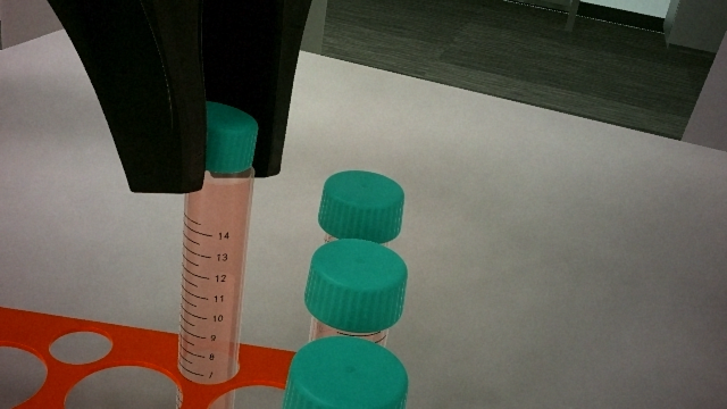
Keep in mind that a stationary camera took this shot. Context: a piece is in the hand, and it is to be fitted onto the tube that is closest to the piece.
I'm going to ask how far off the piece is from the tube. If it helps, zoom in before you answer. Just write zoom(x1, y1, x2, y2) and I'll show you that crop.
zoom(130, 70, 290, 230)
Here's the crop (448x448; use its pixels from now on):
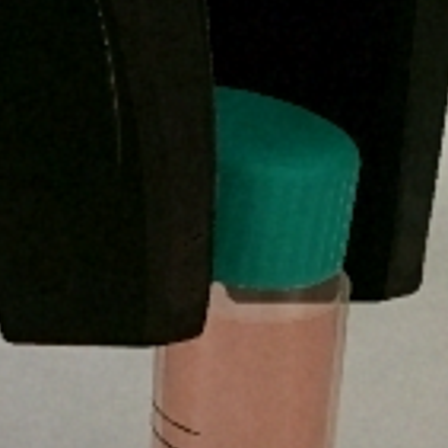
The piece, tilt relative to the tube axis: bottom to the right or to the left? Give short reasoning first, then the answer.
Bottom at x=224, y=237
10 mm back along its center line: x=246, y=131
If it were straight, that would be at x=231, y=131
The difference has a component of 15.0 px to the right
At about 11.76 px/mm, that's 15.0 / 11.76 = 1.3 mm
Its rear end leans asin(1.3 / 10) = 7° that way, so its bottom points to the left
Answer: left
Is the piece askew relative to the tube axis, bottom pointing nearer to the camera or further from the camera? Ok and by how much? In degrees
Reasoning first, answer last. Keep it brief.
If it were straight, the piece would be seen about 66° from end-on
It's seen about 68° from end-on
Its rear end leans 68 - 66 = 2° further from the camera, so its bottom points nearer to the camera
Answer: 2° nearer
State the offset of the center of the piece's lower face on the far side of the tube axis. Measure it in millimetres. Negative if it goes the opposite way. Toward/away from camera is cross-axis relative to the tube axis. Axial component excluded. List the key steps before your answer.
Bottom at x=224, y=237, tube at x=254, y=278
Gap along the axis ≈ 2.4 mm
Pushed straight on, it lands at x=222, y=262
Its miss has a component of 13.5 px further from the camera
Scale that way ≈ 4.82 px/mm
Offset = 13.5 / 4.82 = 2.8 mm
Answer: 2.8
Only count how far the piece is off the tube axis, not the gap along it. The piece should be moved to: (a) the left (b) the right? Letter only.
b
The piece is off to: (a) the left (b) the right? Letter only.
a
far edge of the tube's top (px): x=256, y=238
